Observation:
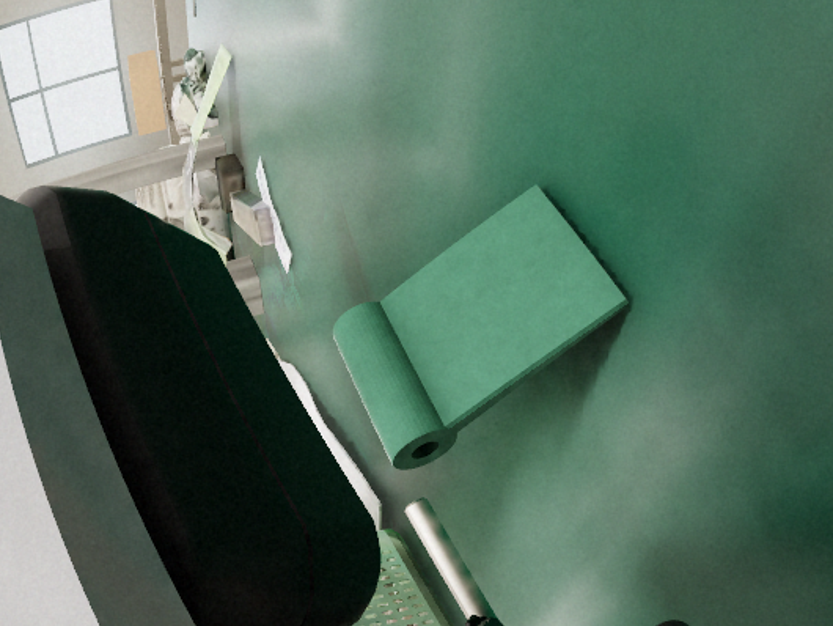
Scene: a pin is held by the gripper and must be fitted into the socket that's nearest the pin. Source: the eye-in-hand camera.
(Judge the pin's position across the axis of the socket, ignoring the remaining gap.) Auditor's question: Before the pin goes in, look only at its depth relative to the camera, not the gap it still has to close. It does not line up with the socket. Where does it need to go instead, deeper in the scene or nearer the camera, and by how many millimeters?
Nearer the camera, 11 mm
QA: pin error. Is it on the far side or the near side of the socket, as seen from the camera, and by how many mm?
Far side, 11 mm
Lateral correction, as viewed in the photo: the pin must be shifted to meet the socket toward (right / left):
Right
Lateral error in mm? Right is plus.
-8 mm
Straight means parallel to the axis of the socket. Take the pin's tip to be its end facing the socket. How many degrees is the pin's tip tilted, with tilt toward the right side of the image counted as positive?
-3°
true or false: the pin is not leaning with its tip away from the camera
true
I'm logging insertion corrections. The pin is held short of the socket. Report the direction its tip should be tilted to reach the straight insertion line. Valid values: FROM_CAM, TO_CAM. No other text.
FROM_CAM
